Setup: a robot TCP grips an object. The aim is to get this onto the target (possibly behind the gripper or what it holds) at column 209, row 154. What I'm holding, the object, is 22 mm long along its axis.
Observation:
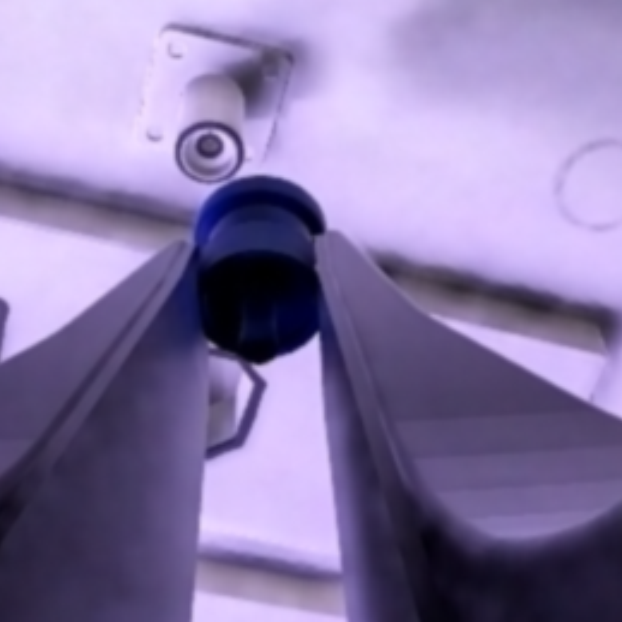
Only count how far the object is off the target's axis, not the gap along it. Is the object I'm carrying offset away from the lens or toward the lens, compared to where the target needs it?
It's offset away from the lens.

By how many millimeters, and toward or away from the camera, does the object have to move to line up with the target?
2.0 mm toward the camera.

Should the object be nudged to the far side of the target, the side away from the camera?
No

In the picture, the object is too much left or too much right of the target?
Too much right

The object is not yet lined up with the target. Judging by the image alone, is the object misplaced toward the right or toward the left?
Toward the right

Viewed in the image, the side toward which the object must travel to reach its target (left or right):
Left
